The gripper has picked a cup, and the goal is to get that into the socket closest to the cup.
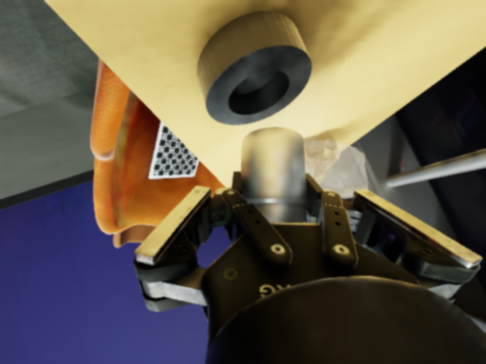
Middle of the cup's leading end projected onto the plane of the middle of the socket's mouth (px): (258, 101)
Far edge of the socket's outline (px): (263, 110)
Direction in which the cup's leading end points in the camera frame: [0.01, -0.99, 0.16]
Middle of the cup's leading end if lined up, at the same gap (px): (273, 134)
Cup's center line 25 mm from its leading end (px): (272, 165)
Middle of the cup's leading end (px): (271, 138)
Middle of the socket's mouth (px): (258, 95)
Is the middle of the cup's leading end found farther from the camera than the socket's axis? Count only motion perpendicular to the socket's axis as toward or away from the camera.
Yes
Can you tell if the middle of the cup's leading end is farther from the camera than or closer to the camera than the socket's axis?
Farther
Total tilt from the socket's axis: 18 degrees
